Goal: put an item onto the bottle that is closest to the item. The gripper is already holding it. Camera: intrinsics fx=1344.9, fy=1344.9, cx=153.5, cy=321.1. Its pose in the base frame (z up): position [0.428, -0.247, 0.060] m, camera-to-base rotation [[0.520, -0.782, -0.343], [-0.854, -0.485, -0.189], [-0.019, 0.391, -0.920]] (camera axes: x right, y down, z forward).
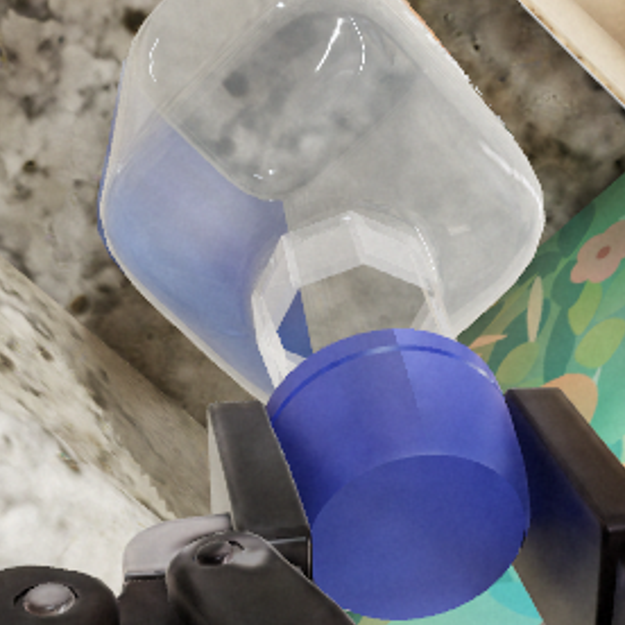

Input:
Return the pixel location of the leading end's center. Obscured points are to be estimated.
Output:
(379, 428)
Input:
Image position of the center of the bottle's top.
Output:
(357, 347)
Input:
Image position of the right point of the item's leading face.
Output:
(500, 392)
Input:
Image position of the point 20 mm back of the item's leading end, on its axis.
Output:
(413, 531)
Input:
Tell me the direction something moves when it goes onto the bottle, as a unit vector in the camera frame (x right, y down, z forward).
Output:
[0.02, -0.39, 0.92]
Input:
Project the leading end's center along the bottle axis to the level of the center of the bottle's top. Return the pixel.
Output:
(371, 403)
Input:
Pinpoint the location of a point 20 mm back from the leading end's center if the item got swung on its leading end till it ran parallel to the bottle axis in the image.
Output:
(402, 509)
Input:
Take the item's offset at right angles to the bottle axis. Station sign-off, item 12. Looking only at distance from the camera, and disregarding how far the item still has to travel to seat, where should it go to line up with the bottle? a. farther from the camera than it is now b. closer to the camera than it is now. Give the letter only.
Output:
b
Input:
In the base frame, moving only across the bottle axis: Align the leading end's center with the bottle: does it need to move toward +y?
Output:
yes
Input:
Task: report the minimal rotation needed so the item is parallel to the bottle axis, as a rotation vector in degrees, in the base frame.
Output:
[-9, 5, 0]
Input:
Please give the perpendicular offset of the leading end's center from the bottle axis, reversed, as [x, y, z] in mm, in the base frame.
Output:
[5.8, 6.3, 0.0]
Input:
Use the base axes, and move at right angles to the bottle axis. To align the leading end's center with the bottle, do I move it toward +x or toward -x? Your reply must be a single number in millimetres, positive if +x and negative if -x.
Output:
5.8
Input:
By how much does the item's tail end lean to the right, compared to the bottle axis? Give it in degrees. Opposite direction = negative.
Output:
1
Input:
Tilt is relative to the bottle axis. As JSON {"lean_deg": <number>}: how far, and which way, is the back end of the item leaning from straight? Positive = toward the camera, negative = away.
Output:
{"lean_deg": -10}
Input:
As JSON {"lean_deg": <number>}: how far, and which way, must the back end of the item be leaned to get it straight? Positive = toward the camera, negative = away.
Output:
{"lean_deg": 10}
